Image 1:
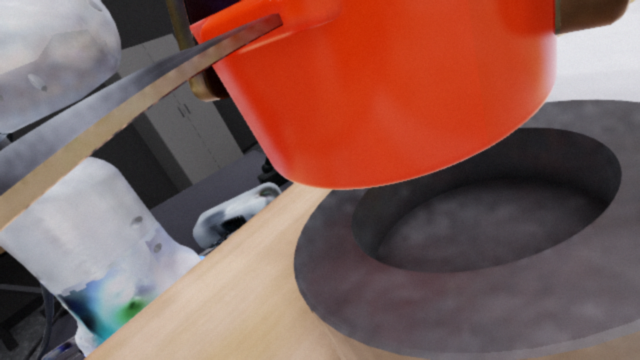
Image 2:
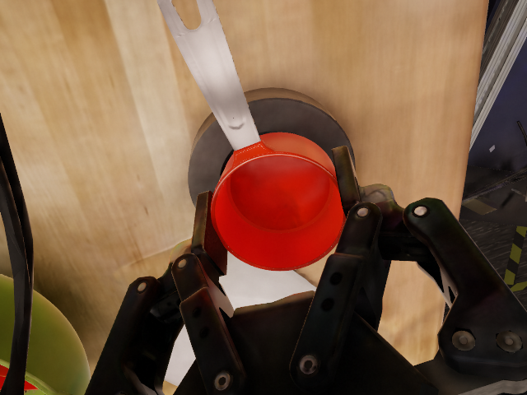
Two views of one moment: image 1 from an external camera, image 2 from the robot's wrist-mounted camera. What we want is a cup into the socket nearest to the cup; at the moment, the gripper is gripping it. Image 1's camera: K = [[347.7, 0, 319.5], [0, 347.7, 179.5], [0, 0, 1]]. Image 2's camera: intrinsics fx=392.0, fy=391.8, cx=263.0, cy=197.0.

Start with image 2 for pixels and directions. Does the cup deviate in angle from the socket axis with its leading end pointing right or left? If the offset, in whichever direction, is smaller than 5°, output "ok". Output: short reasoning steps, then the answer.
Leading end at [279, 186]
30 mm back along its center line: [278, 214]
If it were straight, that would be at [288, 217]
The difference has a component of 8.9 px left
At about 2.2 px/mm, that's 8.9 / 2.2 = 4.0 mm
Its tail end leans asin(4.0 / 30) = 8° that way, so its leading end points right
Final answer: Right

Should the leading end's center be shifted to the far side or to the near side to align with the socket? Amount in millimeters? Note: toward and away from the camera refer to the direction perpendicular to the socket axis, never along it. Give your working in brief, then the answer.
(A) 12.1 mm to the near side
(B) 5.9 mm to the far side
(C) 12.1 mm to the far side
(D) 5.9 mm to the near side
Image 2: leading end at [279, 186], socket at [273, 181]
Image 1: leading end at [395, 108], socket at [462, 186]
Let g be the gap along the axis, d the offset away from image 2's camera, and s the offset to the right in image 2
s ≈ 2.7 mm
In image 2 it looks 3.3 mm out along the axis: 0.48 g + 0.88 d - 0.01 s = 3.3
In image 1 it looks 20.6 mm out along the axis: 0.87 g + 0.44 d + 0.22 s = 20.6
Solving: g = 29.1 mm, d = -12.1 mm
Final answer: C

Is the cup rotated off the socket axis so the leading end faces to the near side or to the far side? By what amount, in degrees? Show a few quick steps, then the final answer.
If it were straight, the cup would be seen about 30° from end-on
It's seen about 25° from end-on
Its tail end leans 30 - 25 = 5° to the near side, so its leading end points to the far side
Final answer: Far side, 5°
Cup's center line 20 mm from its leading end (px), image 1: [366, 16]
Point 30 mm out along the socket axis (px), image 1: [426, 80]
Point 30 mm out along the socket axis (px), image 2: [280, 207]
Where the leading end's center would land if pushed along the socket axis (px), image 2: [272, 162]
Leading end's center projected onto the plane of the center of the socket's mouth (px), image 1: [436, 213]
